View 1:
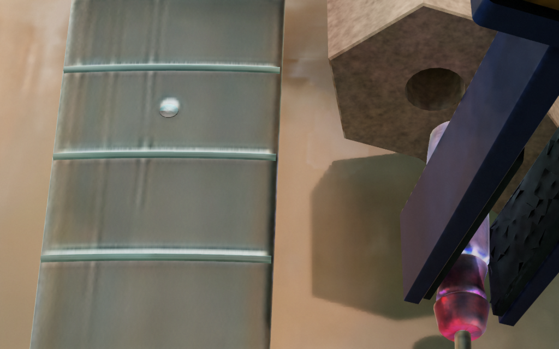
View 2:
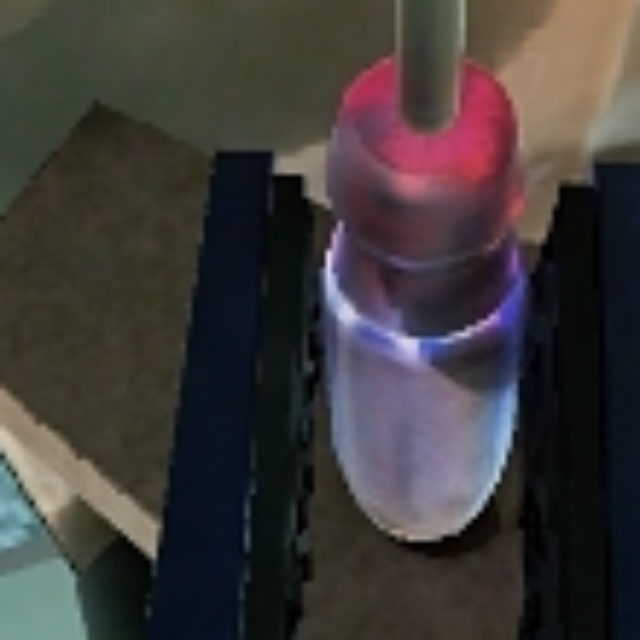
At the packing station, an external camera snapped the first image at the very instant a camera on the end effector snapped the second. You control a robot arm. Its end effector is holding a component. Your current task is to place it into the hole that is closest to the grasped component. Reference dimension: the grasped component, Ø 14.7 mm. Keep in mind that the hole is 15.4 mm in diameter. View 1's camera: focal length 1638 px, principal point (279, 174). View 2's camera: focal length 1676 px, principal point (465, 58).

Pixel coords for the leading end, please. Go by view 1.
(455, 132)
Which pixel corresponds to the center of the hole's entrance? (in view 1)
(434, 89)
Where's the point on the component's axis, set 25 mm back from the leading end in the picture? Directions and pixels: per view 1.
(458, 216)
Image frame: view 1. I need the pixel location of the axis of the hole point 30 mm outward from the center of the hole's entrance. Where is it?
(442, 175)
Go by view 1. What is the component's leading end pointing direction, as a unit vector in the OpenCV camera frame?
[0.03, -0.82, 0.57]
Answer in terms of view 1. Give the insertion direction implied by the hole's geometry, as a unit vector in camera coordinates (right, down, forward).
[0.01, -0.74, 0.68]
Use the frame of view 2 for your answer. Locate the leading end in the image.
(421, 475)
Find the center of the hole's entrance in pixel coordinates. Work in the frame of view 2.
(441, 477)
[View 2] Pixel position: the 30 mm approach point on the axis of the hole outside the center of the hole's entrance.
(454, 389)
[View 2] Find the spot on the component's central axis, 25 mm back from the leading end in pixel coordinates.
(423, 349)
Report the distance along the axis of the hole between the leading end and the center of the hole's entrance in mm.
19 mm
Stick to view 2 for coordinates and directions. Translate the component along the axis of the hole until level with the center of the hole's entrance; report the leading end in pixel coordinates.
(416, 522)
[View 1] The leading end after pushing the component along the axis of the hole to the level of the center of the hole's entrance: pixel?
(450, 80)
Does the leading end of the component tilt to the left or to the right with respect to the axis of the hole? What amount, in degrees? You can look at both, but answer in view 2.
Right, 1°
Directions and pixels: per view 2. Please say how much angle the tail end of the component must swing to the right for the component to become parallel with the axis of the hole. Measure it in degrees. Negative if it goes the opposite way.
1
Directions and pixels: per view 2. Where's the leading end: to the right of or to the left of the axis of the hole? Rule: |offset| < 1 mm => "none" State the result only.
Left
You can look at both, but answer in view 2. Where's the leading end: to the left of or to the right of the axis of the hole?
Left
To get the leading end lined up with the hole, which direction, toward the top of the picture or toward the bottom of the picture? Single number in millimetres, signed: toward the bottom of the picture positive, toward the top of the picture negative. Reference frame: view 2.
-4
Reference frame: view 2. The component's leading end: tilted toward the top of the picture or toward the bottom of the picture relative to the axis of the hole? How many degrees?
Down, 8°
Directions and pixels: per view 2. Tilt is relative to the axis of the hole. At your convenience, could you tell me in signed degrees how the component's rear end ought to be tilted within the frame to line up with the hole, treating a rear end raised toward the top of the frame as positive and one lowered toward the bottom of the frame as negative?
-8°
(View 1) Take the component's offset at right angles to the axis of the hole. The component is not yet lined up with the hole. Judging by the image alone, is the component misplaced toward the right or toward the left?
Toward the right
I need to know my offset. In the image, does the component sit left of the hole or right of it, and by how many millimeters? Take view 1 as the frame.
Right of it, 4 mm
